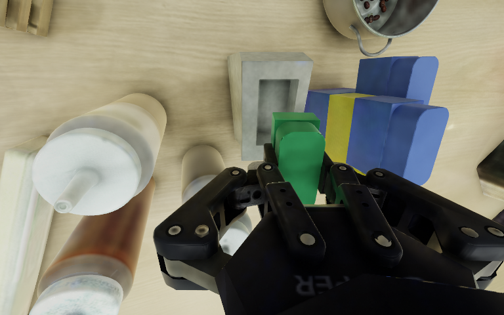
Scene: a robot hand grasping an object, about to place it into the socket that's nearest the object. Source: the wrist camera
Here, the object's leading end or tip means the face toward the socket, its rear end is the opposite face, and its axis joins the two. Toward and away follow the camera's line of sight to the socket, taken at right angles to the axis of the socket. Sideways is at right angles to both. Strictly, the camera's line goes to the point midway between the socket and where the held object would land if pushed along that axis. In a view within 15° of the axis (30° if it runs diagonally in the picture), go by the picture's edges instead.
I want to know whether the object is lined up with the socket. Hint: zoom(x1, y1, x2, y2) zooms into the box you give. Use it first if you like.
zoom(210, 40, 400, 230)
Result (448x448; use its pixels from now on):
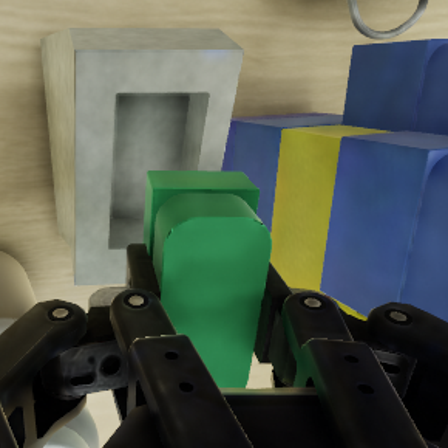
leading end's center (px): (186, 260)
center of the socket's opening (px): (154, 178)
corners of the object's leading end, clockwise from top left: (146, 170), (244, 171), (220, 337), (137, 336)
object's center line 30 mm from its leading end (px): (202, 303)
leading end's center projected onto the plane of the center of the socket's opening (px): (165, 209)
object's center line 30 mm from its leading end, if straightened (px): (210, 320)

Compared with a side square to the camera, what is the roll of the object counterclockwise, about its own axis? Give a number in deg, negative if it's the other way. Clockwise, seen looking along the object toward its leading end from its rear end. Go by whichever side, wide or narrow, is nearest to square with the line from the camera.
-23

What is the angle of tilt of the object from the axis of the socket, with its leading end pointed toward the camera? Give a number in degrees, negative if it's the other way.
-13

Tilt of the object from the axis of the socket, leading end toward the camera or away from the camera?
away

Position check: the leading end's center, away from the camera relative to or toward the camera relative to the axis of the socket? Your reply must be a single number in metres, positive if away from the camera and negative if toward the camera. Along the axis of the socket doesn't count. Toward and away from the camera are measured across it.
+0.0150

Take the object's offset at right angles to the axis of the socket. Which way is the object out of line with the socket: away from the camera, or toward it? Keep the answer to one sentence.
It is out of line away from the camera.
